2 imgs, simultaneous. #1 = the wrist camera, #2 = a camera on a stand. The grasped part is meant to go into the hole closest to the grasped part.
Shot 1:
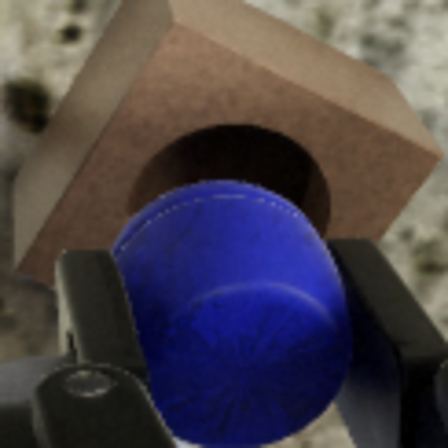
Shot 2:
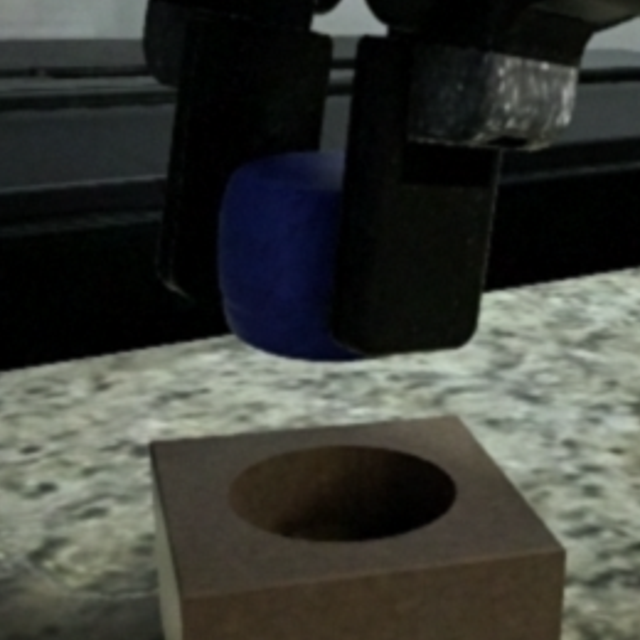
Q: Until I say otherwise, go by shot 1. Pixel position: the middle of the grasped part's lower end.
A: x=211, y=268
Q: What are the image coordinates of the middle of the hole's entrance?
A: x=227, y=216
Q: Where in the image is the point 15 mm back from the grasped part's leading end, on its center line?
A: x=230, y=332
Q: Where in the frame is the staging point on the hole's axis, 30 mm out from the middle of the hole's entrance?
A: x=264, y=327
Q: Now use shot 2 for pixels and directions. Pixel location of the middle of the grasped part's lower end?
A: x=336, y=329
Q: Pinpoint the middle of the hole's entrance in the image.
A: x=343, y=489
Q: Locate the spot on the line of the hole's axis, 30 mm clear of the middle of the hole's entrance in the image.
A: x=342, y=286
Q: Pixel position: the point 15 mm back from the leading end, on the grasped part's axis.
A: x=334, y=225
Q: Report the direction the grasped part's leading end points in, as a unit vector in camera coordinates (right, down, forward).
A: [-0.04, 0.92, 0.39]
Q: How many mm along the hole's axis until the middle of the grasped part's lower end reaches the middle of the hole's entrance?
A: 22 mm
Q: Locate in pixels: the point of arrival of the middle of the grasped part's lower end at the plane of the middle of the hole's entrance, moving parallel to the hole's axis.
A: x=338, y=468
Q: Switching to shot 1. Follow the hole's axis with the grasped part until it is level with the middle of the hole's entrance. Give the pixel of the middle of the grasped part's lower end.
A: x=190, y=193
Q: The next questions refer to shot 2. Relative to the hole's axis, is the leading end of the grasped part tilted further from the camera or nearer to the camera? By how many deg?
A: 1° further
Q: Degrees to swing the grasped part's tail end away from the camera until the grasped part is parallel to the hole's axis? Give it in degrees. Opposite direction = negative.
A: 1
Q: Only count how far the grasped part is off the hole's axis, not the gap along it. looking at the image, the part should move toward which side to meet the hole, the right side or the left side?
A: the right side
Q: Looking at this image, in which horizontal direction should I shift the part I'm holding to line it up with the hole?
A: To the right.
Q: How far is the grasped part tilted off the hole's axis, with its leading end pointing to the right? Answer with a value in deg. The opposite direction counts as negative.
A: 0
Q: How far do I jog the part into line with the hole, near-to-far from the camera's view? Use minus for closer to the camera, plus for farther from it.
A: -7 mm
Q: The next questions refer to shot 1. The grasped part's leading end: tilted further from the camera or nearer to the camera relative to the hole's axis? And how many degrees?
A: 1° nearer
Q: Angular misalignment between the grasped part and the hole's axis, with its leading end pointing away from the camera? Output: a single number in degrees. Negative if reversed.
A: -1
